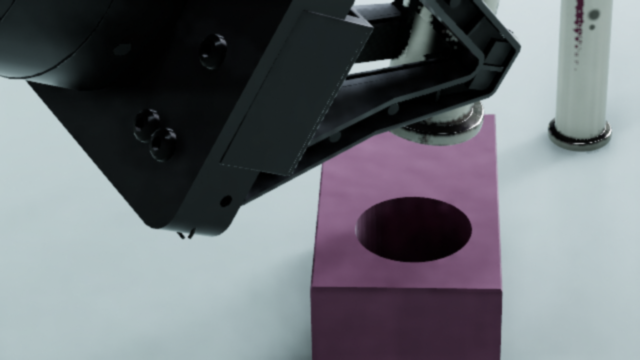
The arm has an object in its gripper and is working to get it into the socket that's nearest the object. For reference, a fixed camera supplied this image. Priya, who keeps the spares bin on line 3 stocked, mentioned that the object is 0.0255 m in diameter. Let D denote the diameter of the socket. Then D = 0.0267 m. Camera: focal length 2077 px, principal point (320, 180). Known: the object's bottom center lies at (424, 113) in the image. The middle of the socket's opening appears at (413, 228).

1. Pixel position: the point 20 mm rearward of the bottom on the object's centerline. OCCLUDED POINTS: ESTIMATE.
(443, 36)
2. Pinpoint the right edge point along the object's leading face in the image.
(482, 122)
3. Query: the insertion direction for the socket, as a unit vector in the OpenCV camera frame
[0.02, 0.84, 0.54]
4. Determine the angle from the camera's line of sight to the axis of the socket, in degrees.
56°
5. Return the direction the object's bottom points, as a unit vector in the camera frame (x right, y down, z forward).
[-0.16, 0.80, 0.57]
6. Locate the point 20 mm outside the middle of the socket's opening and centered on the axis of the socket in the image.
(413, 154)
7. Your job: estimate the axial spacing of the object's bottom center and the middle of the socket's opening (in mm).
32.2 mm
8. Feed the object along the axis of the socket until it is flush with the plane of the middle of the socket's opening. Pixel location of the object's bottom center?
(424, 235)
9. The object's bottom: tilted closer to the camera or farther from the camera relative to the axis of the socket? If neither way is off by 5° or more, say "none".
none
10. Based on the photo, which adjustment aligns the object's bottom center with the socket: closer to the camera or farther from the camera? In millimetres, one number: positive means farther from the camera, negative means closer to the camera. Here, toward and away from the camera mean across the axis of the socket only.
2.5
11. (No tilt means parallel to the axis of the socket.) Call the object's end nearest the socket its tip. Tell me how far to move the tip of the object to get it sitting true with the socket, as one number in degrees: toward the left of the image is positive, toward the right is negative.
-11°
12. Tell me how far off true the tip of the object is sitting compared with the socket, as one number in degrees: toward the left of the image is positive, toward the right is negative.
11°
